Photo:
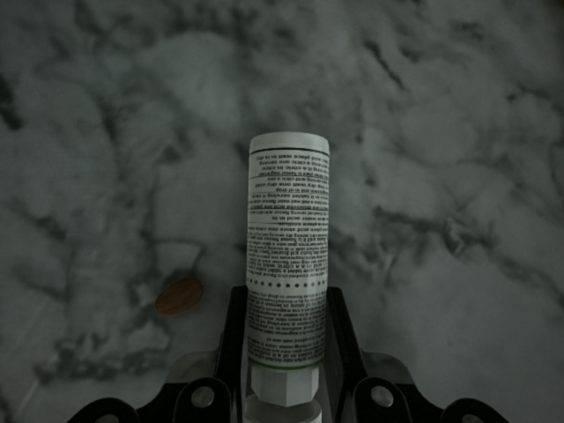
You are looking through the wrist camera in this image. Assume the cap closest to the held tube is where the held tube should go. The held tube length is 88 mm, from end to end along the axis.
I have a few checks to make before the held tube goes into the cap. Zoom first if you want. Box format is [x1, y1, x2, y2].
[110, 103, 430, 423]
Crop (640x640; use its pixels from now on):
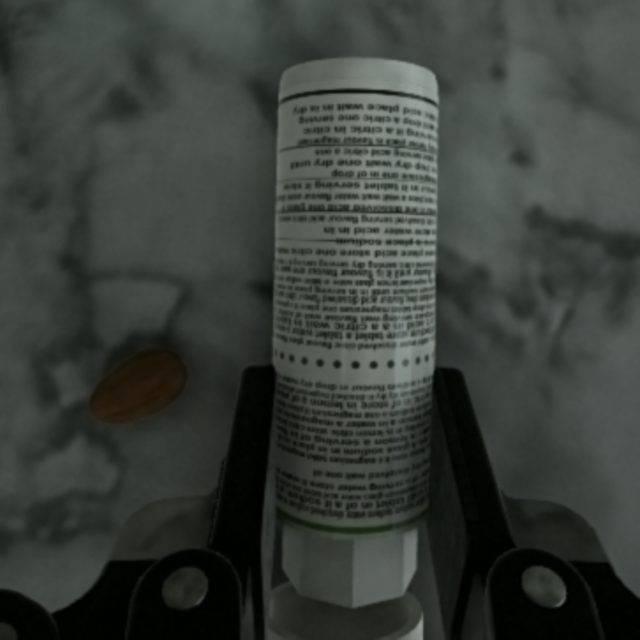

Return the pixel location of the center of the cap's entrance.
[340, 606]

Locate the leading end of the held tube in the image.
[349, 569]

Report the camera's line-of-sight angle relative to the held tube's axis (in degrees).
62°

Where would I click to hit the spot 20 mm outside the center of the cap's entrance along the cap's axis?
[342, 486]

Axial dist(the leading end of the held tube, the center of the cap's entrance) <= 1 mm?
No

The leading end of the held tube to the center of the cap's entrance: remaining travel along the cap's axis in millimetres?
6 mm

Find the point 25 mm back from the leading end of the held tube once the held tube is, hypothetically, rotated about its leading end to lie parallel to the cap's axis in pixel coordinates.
[351, 422]

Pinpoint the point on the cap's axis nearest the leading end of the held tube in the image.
[340, 569]

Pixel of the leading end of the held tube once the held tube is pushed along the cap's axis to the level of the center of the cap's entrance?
[348, 605]

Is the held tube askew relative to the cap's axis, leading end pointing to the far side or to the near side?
Far side

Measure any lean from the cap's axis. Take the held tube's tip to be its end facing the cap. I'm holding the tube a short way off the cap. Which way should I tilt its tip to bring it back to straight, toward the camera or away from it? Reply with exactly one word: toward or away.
toward

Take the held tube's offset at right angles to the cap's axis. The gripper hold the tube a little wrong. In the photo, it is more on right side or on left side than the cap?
Right side

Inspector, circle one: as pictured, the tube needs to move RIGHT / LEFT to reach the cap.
Left
